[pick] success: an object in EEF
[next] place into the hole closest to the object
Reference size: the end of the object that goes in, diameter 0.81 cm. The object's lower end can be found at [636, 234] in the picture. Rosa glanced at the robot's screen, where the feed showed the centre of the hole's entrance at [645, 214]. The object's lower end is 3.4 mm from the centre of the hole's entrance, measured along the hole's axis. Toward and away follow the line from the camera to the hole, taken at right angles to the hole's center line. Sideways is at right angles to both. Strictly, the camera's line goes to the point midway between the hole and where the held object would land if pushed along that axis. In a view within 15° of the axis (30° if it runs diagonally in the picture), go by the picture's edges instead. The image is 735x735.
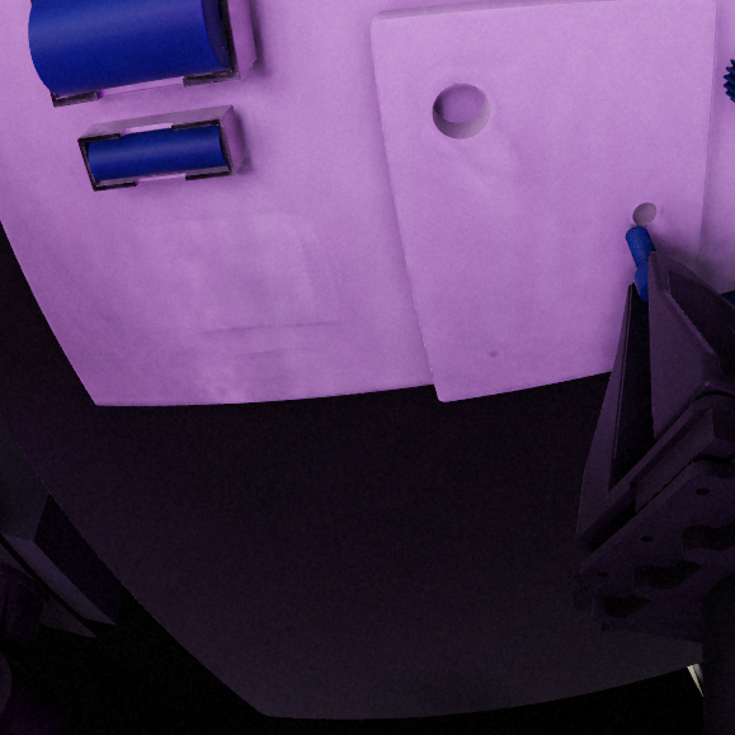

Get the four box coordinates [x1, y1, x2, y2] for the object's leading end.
[625, 225, 648, 243]
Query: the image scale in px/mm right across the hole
2.9
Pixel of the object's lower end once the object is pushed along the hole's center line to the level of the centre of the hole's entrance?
[633, 229]
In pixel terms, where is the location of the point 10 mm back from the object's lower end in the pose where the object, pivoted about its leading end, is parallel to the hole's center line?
[647, 250]
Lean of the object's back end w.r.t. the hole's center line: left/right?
left
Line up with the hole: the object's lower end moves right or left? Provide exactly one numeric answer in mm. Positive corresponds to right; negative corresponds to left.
+6.4
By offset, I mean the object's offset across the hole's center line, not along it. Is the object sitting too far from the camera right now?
Yes
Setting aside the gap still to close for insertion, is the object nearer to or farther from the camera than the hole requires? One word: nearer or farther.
farther
